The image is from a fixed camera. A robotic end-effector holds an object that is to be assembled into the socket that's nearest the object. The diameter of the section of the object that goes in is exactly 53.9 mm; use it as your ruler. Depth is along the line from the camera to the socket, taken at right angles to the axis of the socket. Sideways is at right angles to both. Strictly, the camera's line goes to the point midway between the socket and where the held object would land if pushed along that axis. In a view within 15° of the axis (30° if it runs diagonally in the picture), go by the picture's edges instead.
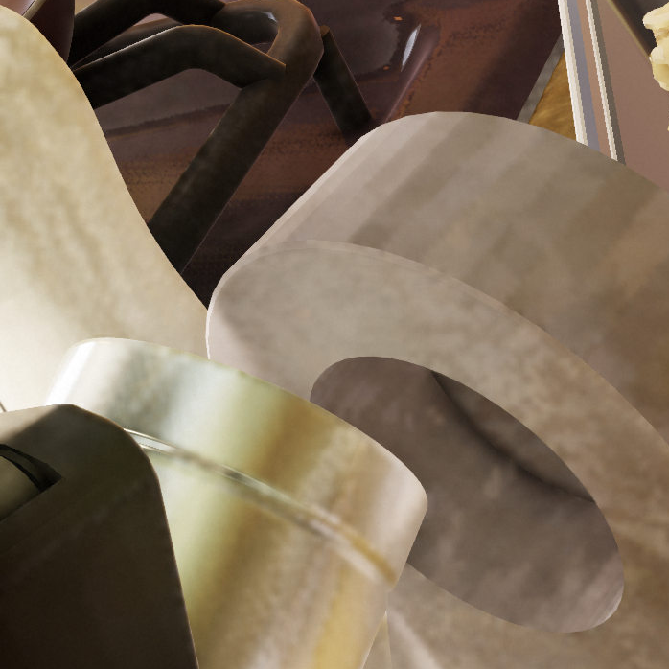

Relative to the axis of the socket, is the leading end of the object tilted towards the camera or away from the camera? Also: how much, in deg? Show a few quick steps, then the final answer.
If it were straight, the object would be seen about 64° from end-on
It's seen about 75° from end-on
Its back end leans 75 - 64 = 11° away from the camera, so its leading end points towards the camera
=> 11° towards
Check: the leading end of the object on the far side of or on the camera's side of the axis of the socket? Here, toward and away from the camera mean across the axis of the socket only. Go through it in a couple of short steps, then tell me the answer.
Leading end at (248, 431), socket at (461, 500)
Gap along the axis ≈ 15.6 mm
Pushed straight in, it lands at (315, 359)
Its miss has a component of 12.4 px towards the camera
Scale that way ≈ 3.33 px/mm
Offset = 12.4 / 3.33 = 3.7 mm
=> Camera's side
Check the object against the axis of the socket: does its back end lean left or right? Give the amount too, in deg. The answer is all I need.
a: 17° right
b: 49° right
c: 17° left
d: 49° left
a
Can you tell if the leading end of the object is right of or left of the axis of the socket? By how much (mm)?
29.1 mm left
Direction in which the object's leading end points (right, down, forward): [0.35, -0.88, 0.33]
